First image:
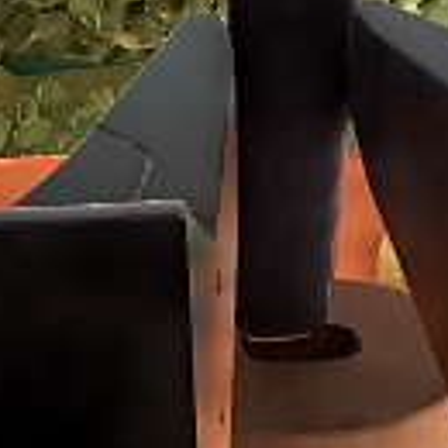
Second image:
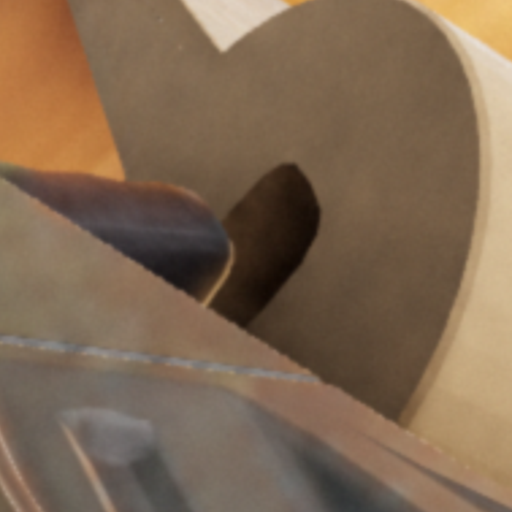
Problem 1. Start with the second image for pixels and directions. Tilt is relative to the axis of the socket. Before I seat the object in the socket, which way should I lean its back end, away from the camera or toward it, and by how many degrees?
Away from the camera, by 21 degrees.
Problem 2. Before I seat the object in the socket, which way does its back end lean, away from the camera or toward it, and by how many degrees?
Toward the camera, by 21 degrees.
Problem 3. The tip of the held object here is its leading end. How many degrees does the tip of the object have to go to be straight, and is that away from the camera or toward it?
21°, toward the camera
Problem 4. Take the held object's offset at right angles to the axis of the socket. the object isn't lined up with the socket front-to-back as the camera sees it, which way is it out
back, away from the camera
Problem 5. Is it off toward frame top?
No
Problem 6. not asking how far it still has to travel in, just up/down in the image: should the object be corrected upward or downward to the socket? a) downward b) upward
b
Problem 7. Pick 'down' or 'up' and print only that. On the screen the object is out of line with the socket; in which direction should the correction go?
up
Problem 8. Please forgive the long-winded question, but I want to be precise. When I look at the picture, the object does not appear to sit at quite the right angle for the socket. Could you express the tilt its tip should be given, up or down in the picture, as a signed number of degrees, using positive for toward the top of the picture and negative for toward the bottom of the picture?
-14°
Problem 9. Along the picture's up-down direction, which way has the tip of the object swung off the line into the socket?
Upward
